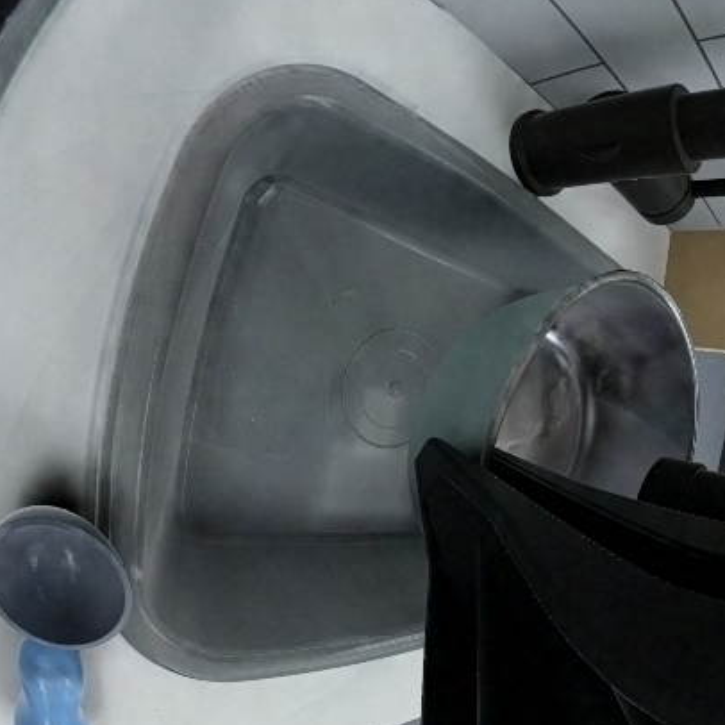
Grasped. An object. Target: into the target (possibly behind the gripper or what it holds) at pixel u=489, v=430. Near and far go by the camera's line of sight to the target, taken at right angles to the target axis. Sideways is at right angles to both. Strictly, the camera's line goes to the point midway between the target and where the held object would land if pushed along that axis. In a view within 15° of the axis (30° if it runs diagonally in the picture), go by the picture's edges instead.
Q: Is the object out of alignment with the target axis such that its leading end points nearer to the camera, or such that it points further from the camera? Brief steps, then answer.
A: If it were straight, the object would be seen about 51° from end-on
It's seen about 48° from end-on
Its tail end leans 51 - 48 = 3° nearer to the camera, so its leading end points further from the camera
Final answer: Further
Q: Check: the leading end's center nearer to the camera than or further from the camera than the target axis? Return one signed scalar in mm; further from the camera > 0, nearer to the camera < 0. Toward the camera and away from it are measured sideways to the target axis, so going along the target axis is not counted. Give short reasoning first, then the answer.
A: Leading end at (511, 439), target at (489, 430)
Gap along the axis ≈ 5.5 mm
Pushed straight in, it lands at (500, 436)
Its miss has a component of 12.3 px further from the camera
Scale that way ≈ 1.8 px/mm
Offset = 12.3 / 1.8 = 6.8 mm
Final answer: 6.8
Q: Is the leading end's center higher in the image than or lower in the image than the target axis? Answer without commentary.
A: Lower
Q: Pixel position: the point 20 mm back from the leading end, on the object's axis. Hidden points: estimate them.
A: (553, 452)
